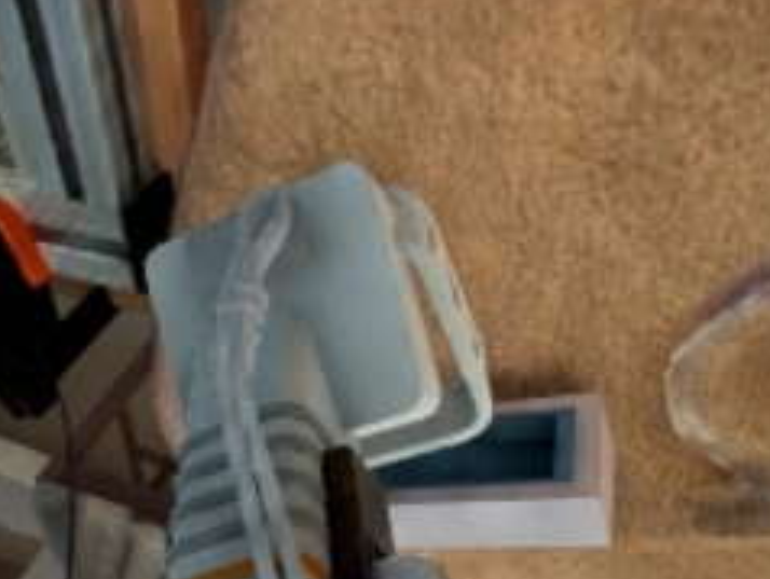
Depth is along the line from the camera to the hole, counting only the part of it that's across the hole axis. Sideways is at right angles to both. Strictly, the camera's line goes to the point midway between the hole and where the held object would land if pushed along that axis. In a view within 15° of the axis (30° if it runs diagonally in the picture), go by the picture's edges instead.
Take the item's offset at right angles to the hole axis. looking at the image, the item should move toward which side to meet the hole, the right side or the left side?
the right side

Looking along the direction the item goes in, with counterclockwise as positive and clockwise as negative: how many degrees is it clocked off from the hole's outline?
13.1°

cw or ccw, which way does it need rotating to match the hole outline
cw

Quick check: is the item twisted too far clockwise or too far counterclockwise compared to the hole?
counterclockwise

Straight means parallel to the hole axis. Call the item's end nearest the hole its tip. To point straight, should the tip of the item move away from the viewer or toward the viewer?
away

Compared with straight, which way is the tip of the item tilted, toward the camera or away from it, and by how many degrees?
Toward the camera, 6.5°

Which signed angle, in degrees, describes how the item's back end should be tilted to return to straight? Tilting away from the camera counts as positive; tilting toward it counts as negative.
-6.5°
